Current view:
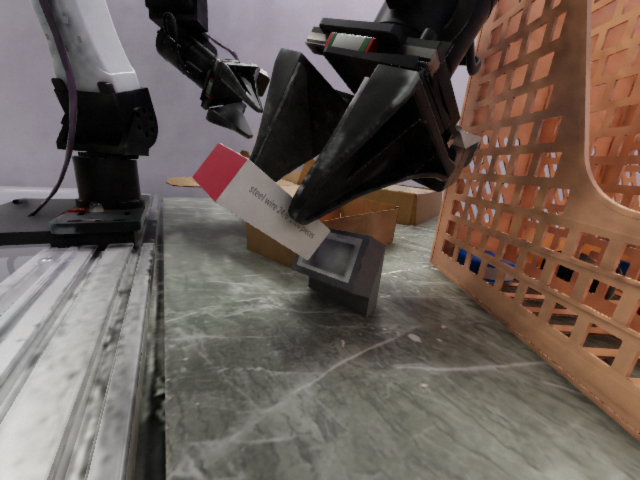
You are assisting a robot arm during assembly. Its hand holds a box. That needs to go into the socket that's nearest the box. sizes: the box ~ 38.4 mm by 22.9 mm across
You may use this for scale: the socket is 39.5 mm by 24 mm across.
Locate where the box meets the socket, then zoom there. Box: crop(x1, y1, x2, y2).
crop(120, 70, 400, 350)
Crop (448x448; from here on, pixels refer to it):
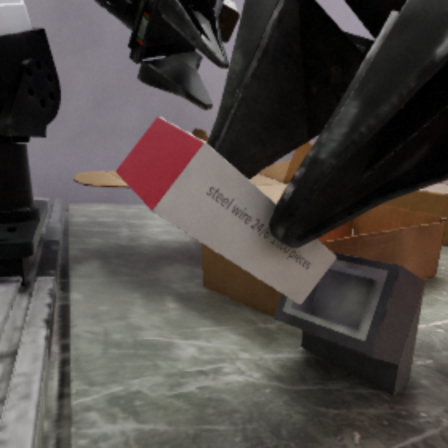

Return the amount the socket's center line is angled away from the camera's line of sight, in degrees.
40

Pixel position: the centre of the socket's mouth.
[331, 292]

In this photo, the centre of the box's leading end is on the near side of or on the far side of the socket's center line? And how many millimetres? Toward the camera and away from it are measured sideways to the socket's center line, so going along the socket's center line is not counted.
9.0 mm to the far side

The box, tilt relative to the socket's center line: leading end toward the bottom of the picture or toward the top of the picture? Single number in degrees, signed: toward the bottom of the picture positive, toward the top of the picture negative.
8

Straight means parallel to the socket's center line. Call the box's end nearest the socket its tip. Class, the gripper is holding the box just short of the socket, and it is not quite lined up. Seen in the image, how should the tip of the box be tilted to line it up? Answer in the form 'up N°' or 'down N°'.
up 8°

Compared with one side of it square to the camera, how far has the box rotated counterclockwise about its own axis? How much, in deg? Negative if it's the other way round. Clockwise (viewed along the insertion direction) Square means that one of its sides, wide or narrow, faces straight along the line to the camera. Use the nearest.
-1

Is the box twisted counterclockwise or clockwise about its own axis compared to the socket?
clockwise

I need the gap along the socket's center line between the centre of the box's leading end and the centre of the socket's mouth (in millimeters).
20.6

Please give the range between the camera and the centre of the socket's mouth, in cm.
18.1 cm

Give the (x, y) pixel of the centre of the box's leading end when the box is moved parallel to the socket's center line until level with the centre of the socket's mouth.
[322, 274]

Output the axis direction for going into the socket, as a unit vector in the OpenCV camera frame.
[0.60, 0.30, 0.74]

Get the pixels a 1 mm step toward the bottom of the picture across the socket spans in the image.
2.3

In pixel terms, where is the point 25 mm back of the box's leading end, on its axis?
[251, 230]

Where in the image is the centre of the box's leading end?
[292, 260]

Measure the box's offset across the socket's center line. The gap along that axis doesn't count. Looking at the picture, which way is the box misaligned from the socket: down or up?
Up

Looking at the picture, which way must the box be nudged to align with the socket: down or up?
Down

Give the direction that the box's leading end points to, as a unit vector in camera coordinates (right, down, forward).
[0.54, 0.42, 0.73]
